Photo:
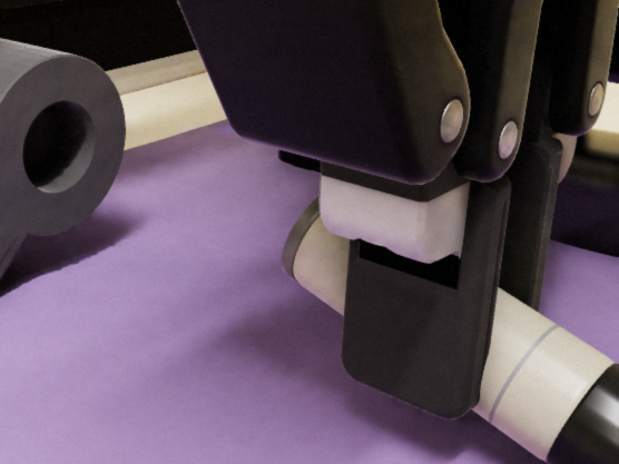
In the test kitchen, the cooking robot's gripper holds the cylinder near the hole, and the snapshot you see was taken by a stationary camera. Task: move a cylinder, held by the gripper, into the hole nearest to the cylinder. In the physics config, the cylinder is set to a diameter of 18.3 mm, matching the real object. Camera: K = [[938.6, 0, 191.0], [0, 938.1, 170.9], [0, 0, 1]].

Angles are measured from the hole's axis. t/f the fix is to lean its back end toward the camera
true
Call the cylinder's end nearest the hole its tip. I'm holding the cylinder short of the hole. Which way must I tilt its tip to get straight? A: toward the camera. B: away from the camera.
B
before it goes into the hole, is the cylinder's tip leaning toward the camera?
yes
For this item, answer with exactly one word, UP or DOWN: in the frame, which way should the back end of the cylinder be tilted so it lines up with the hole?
UP
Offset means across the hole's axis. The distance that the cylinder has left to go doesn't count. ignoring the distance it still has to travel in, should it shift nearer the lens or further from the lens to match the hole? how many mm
nearer the lens, 5.4 mm
